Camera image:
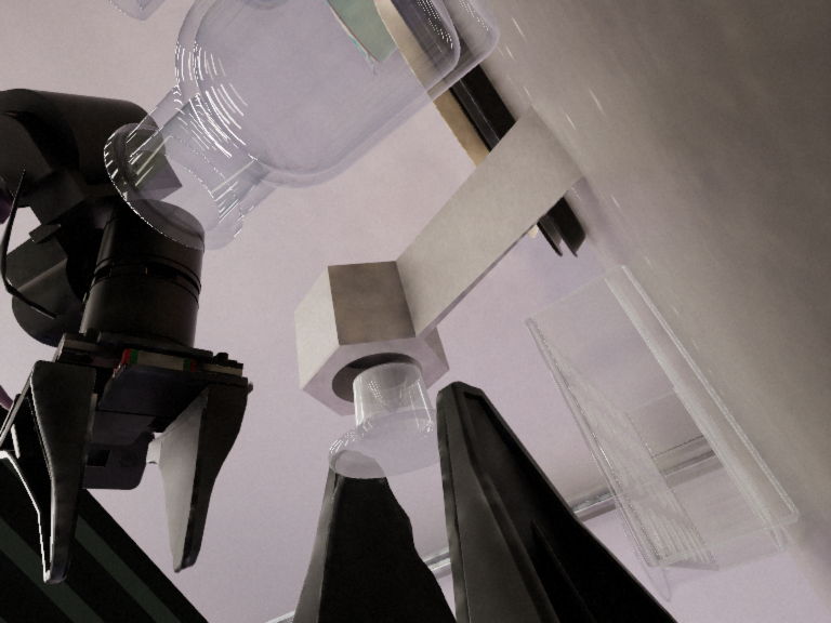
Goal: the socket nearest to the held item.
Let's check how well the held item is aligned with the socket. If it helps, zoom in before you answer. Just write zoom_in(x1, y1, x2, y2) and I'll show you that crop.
zoom_in(290, 280, 480, 470)
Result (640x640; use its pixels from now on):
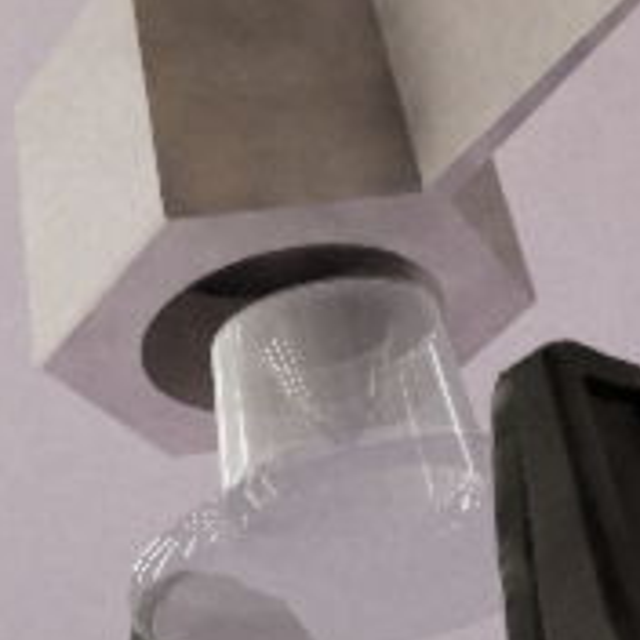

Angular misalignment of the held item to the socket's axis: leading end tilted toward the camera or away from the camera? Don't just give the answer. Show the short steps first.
Leading end at [325, 333]
20 mm back along its center line: [372, 554]
If it were straight, that would be at [370, 546]
The difference has a component of 8.7 px away from the camera
At about 5.21 px/mm, that's 8.7 / 5.21 = 1.7 mm
Its back end leans asin(1.7 / 20) = 5° that way, so its leading end points toward the camera
Answer: toward

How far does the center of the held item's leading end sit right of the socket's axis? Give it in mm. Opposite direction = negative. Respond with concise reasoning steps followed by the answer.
Leading end at [325, 333], socket at [295, 335]
Gap along the axis ≈ 3.1 mm
Pushed straight in, it lands at [319, 304]
Its miss has a component of 30.0 px right
Scale that way ≈ 11.27 px/mm
Offset = 30.0 / 11.27 = 2.7 mm
Answer: 2.7

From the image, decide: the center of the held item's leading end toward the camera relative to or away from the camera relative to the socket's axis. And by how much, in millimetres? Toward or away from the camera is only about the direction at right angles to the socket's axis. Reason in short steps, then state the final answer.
Leading end at [325, 333], socket at [295, 335]
Gap along the axis ≈ 3.1 mm
Pushed straight in, it lands at [319, 304]
Its miss has a component of 25.1 px toward the camera
Scale that way ≈ 5.96 px/mm
Offset = 25.1 / 5.96 = 4.2 mm
Answer: 4.2 mm toward
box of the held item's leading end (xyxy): [211, 274, 438, 387]
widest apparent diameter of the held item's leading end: 232 px
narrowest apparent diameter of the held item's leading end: 104 px
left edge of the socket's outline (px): [142, 368]
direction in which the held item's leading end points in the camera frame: [-0.22, -0.80, 0.55]
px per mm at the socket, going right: 11.2
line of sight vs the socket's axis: 59°
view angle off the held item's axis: 64°
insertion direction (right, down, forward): [-0.22, -0.75, 0.62]
